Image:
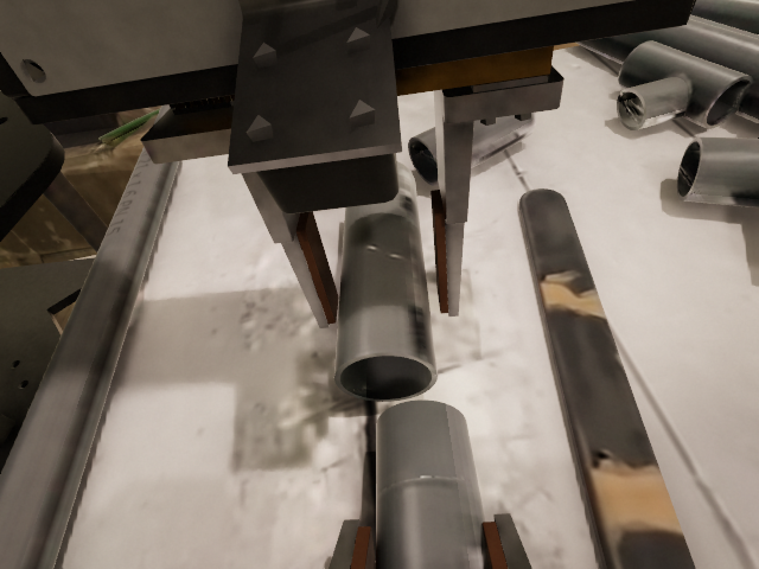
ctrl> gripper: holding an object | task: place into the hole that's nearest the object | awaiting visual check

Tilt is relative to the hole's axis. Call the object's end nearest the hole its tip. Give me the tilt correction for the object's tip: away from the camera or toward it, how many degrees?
Toward the camera, 11°

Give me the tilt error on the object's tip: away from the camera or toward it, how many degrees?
Away from the camera, 11°

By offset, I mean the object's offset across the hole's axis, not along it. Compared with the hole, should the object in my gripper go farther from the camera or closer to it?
It should go closer to the camera.

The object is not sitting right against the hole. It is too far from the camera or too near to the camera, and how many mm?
Too far from the camera, by 1.7 mm.

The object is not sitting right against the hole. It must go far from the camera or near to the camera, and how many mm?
Near to the camera, by 1.7 mm.

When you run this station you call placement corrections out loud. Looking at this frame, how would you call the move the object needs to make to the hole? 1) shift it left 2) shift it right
1

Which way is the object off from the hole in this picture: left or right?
right

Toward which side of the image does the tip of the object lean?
Right

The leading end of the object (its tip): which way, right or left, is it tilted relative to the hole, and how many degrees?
Right, 2°

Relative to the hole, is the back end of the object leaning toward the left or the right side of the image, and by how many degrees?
Toward the left side, 2 degrees
